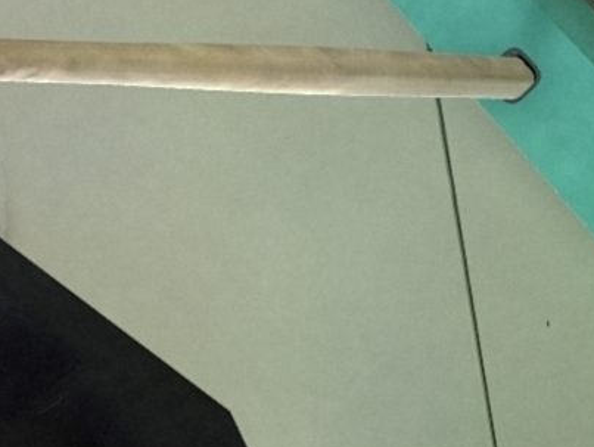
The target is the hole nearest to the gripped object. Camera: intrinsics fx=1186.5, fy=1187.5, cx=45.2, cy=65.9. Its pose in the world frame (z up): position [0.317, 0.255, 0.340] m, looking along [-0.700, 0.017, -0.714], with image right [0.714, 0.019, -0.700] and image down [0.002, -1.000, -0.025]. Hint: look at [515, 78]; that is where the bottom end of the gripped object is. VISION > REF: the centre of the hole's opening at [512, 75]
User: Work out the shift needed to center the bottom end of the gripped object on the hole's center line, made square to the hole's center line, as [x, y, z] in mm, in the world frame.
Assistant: [-3.2, 0.7, 0.0]

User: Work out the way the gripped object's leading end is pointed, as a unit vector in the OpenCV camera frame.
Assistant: [0.73, 0.02, 0.68]

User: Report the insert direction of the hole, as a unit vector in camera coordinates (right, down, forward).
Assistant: [0.70, 0.02, 0.71]

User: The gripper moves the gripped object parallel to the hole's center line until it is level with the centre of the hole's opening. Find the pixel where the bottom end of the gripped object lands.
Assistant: [525, 78]

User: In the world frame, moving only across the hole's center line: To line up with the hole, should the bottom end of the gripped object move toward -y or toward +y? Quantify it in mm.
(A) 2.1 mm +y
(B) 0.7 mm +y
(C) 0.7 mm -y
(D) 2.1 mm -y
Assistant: B

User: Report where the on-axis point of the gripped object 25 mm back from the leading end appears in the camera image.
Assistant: [467, 76]

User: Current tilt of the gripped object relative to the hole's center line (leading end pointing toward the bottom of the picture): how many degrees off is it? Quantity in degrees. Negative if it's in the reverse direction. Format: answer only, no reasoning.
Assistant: 0

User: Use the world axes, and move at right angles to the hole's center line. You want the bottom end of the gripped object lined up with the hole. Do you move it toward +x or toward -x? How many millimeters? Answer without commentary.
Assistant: 3.2 mm -x

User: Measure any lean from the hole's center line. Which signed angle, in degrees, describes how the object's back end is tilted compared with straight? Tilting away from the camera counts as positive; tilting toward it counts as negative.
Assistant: +2°

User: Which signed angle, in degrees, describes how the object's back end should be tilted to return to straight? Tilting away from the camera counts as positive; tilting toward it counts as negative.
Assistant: -2°

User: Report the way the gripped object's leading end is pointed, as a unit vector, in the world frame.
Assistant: [0.04, 0.00, -1.00]

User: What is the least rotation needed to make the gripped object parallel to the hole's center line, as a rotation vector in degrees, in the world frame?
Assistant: [0, 2, 0]

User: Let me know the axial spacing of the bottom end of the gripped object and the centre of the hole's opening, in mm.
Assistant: 5.8

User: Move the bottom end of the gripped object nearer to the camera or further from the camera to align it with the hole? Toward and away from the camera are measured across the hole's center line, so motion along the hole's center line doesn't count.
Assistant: further
